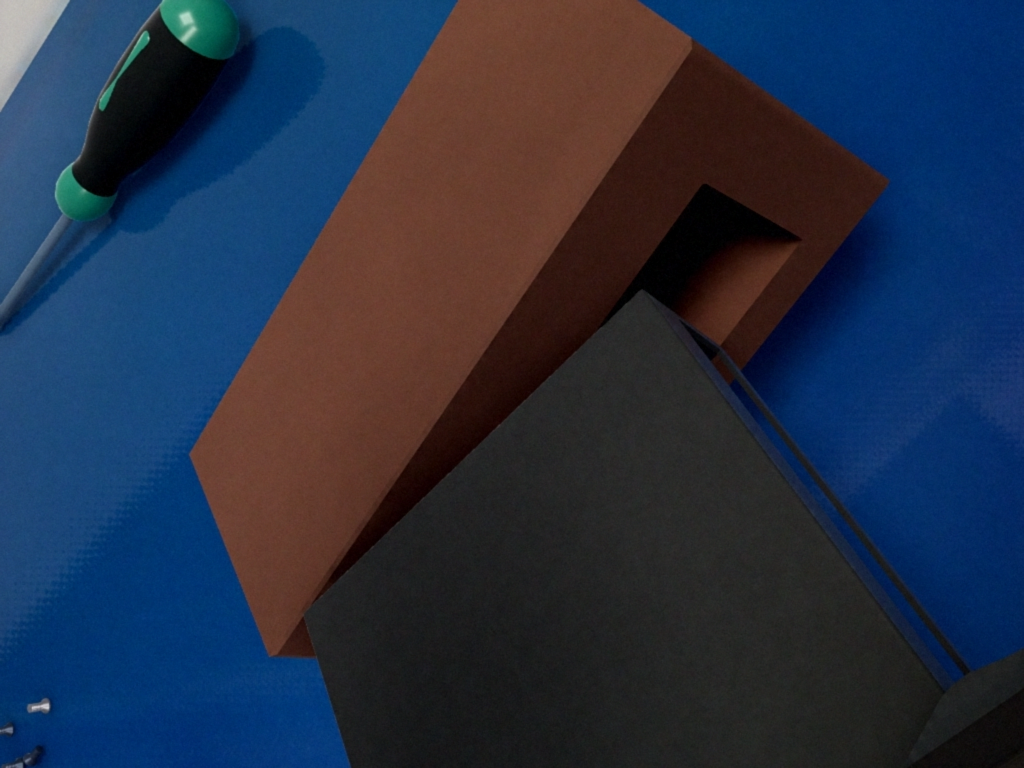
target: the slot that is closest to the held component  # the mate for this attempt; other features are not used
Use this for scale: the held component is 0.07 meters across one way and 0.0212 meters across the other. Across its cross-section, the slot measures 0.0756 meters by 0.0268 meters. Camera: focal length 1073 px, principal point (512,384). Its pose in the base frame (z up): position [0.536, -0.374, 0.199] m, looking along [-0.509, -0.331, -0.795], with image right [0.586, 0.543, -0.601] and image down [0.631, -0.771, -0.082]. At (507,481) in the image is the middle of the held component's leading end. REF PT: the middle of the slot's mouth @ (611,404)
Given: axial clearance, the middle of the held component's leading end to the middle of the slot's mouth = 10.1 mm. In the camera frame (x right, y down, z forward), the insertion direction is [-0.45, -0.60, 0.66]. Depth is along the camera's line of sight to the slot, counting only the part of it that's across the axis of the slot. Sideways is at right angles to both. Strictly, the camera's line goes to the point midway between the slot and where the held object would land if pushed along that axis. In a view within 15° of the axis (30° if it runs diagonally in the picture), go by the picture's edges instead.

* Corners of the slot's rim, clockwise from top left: (703,182), (802,239), (539,578), (427,564)
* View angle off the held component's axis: 54.2°
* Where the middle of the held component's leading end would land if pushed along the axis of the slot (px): (477,437)

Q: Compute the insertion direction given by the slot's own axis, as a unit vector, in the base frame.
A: [-0.98, 0.00, -0.20]

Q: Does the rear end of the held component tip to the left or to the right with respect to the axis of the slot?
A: Left

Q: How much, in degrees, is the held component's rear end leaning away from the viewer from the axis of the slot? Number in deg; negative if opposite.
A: 0.7

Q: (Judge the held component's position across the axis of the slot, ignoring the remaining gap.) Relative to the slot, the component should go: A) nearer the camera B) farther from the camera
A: B

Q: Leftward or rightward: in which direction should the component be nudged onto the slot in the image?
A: Rightward

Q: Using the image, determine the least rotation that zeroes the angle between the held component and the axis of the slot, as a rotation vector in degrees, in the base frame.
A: [-1, 2, 5]

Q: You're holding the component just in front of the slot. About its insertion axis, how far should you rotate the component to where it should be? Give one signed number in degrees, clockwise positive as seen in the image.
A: -8.8°

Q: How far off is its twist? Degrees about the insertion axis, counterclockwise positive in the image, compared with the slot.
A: -8.8

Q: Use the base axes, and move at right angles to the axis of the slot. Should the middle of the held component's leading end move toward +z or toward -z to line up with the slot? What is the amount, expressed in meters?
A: -z, 0.0206 m
